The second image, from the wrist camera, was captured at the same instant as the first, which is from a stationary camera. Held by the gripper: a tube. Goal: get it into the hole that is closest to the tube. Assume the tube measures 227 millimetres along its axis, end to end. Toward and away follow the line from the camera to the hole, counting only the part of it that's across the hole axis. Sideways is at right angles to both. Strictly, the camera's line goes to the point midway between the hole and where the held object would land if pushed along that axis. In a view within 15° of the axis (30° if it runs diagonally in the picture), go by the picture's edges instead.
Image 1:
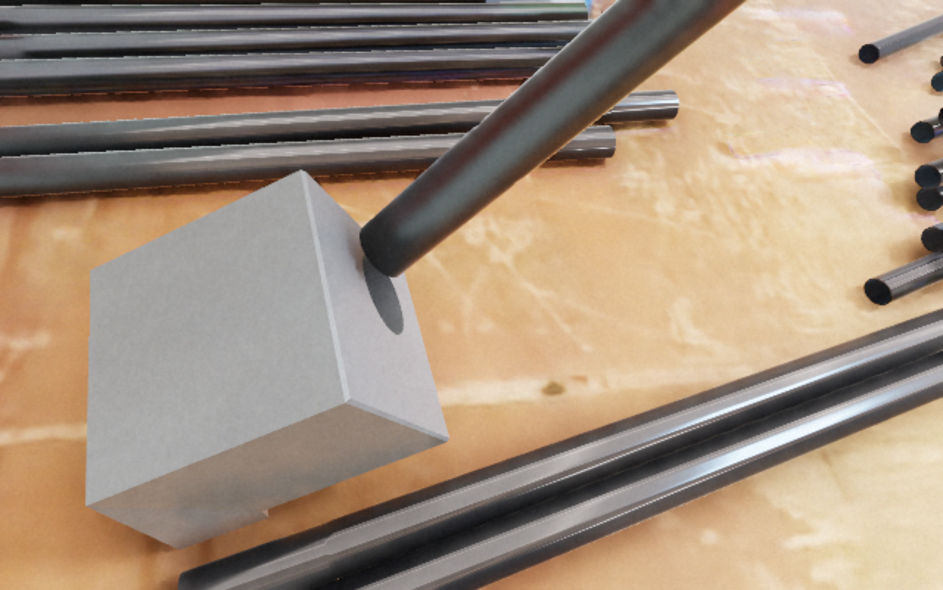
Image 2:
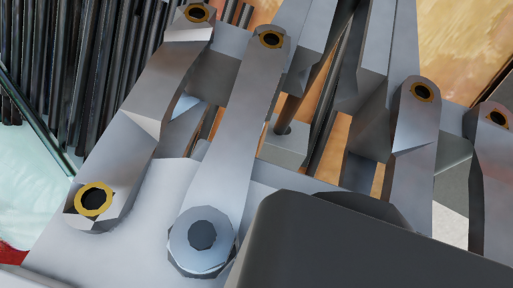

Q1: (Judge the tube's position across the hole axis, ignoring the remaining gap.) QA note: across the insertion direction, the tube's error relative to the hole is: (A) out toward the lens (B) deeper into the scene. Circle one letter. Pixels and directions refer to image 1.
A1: A
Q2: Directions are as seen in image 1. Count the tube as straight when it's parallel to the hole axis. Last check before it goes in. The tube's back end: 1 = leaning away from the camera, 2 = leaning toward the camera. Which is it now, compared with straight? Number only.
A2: 2
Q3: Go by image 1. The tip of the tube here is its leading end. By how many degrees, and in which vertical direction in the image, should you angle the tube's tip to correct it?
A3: 13° up
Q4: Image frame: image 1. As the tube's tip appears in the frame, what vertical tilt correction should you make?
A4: Tip tilted up
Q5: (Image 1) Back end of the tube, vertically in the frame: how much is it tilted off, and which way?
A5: 13°, up
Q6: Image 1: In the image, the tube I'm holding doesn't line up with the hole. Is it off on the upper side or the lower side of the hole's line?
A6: upper
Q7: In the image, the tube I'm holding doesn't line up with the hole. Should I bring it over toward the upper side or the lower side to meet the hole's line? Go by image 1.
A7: lower
